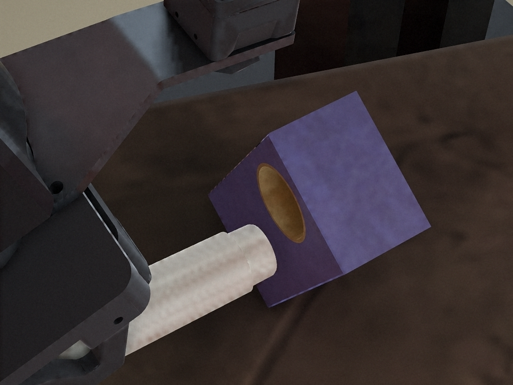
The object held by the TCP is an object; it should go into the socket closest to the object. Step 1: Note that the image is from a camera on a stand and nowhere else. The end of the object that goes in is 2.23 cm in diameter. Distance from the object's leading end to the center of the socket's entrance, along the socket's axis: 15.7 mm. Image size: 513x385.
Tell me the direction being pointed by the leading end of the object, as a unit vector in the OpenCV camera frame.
[0.84, -0.39, 0.37]

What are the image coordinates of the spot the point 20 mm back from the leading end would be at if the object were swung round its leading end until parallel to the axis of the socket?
(211, 275)

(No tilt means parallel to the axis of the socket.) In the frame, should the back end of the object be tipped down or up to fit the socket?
down

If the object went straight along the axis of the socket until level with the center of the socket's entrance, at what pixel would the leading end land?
(300, 228)

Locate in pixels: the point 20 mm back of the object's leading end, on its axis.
(211, 273)

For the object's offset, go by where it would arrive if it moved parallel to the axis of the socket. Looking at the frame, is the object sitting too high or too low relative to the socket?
Too low

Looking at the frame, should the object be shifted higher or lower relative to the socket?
Higher

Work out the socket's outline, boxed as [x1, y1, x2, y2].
[258, 166, 303, 239]

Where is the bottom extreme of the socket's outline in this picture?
(299, 239)

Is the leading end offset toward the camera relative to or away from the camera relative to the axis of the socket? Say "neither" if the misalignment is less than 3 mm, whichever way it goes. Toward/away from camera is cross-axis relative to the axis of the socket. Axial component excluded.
toward

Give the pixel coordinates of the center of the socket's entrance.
(280, 203)

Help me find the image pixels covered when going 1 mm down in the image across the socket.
2.9

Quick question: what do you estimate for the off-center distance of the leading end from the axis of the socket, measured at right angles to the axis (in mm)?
12 mm

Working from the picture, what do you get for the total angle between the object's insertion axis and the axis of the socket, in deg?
3 deg
